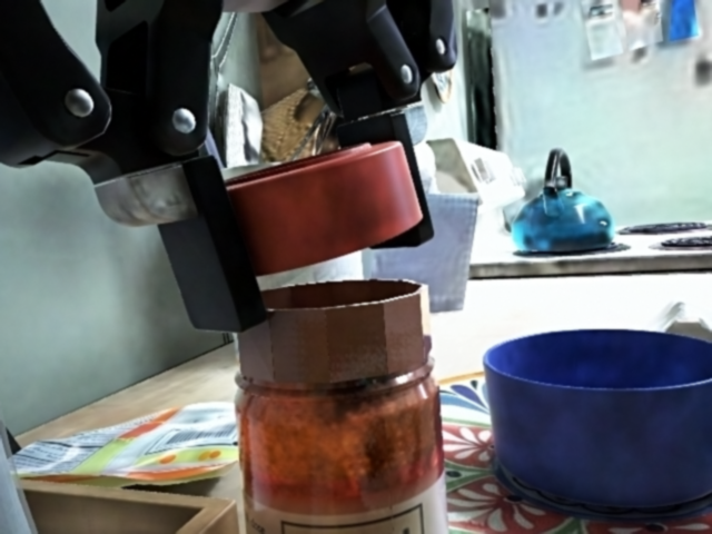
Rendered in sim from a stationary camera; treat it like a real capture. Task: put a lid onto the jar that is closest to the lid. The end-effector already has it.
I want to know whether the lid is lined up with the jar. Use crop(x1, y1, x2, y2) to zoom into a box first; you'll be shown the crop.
crop(90, 0, 510, 420)
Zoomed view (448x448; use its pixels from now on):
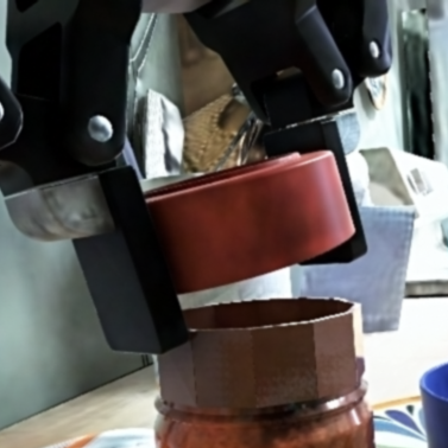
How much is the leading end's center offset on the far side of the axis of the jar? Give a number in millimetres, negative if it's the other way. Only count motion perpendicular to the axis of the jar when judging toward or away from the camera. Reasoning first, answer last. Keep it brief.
Leading end at [239, 259], jar at [255, 311]
Gap along the axis ≈ 12.5 mm
Pushed straight on, it lands at [243, 311]
Its miss has a component of 1.0 px away from the camera
Scale that way ≈ 0.58 px/mm
Offset = 1.0 / 0.58 = 1.7 mm
Final answer: +1.7
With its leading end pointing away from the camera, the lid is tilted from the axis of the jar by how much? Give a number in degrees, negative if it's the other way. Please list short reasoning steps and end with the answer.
If it were straight, the lid would be seen about 87° from end-on
It's seen about 81° from end-on
Its upper end leans 87 - 81 = 6° toward the camera, so its leading end points away from the camera
Final answer: +6
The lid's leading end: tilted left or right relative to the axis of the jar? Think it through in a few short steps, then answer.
Leading end at [239, 259]
20 mm back along its center line: [216, 176]
If it were straight, that would be at [232, 174]
The difference has a component of 15.4 px left
At about 4.3 px/mm, that's 15.4 / 4.3 = 3.6 mm
Its upper end leans asin(3.6 / 20) = 10° that way, so its leading end points right
Final answer: Right
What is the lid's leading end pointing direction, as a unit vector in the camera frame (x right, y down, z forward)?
[0.25, 0.95, 0.21]
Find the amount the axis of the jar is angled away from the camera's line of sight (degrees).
82
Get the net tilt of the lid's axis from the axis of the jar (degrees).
12
